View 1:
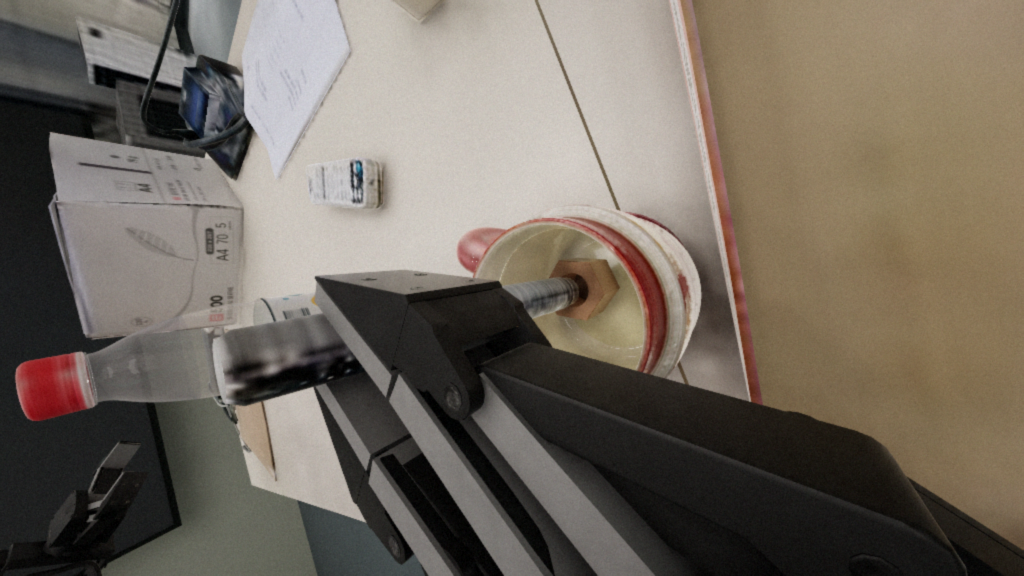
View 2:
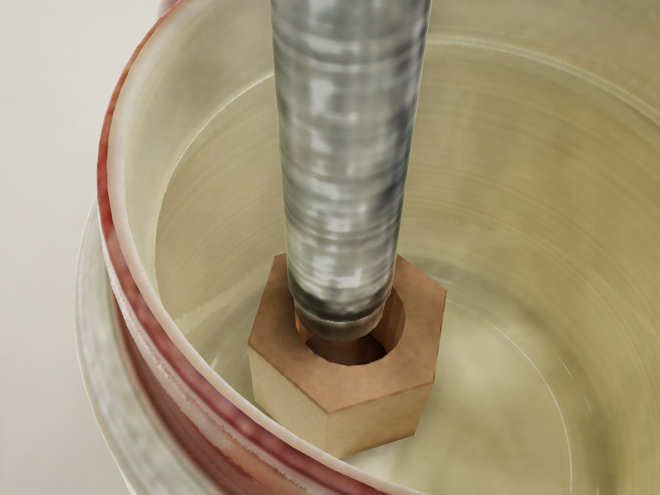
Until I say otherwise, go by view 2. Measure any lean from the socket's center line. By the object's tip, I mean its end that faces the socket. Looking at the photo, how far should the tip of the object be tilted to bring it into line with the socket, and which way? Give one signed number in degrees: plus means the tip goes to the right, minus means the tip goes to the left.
-2°
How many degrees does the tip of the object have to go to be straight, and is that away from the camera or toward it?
3°, away from the camera
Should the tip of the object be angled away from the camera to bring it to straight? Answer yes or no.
yes
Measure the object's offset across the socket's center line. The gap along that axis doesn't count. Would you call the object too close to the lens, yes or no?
No
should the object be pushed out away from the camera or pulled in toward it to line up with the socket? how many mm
pulled in toward the camera, 0.7 mm
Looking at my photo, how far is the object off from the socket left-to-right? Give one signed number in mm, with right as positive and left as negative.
-2.1 mm
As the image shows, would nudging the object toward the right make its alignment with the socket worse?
No
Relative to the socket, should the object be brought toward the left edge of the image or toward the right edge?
It should be brought toward the right edge.
